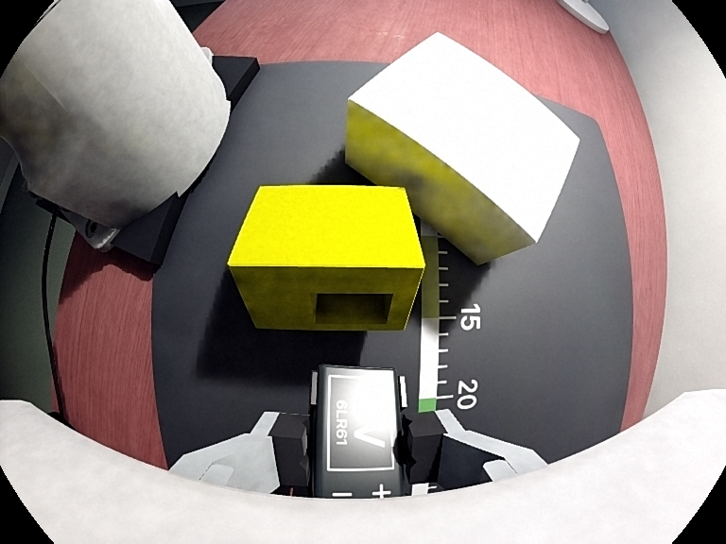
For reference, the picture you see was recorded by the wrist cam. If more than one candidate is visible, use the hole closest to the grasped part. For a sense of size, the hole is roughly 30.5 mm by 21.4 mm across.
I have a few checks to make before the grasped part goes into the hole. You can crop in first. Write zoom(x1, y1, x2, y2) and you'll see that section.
zoom(200, 244, 500, 544)
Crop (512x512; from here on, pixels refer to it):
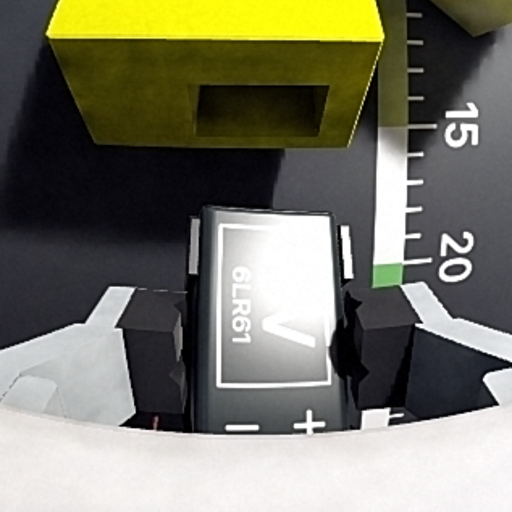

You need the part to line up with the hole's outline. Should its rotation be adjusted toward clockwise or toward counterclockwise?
It should be adjusted toward counterclockwise.

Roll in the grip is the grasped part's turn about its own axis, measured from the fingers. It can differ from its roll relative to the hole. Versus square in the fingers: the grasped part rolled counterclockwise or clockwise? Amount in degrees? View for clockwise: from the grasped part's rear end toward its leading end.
11° clockwise

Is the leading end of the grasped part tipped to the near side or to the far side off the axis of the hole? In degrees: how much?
3° to the near side

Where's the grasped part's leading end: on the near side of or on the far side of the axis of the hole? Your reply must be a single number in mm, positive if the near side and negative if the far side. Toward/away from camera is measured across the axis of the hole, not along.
0

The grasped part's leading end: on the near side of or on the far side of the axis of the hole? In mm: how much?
0 mm

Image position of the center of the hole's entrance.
[257, 113]

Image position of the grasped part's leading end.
[261, 218]

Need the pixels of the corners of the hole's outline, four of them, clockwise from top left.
[187, 84], [329, 85], [317, 137], [195, 136]

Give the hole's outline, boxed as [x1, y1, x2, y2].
[187, 84, 329, 137]

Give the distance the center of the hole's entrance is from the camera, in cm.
11.2 cm

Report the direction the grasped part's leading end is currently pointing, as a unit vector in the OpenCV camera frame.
[-0.02, -0.78, 0.63]

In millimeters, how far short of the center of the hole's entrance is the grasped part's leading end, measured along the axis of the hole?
26 mm

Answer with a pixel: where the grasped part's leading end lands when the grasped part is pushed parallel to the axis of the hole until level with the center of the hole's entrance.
[259, 112]
